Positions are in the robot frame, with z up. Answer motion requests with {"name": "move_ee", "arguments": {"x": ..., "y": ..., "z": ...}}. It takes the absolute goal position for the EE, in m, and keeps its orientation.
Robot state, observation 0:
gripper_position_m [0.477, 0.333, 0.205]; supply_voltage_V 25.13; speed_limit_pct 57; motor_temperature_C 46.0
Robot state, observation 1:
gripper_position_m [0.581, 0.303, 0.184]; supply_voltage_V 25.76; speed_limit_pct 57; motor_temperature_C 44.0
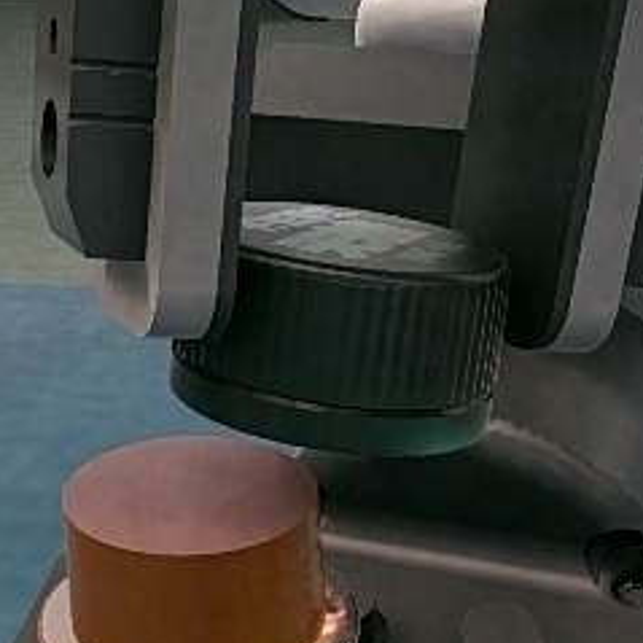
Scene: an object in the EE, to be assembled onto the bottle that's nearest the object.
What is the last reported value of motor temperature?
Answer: 44.0 C
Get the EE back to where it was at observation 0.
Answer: {"name": "move_ee", "arguments": {"x": 0.477, "y": 0.333, "z": 0.205}}
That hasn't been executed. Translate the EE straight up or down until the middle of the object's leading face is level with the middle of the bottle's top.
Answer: {"name": "move_ee", "arguments": {"x": 0.581, "y": 0.303, "z": 0.176}}
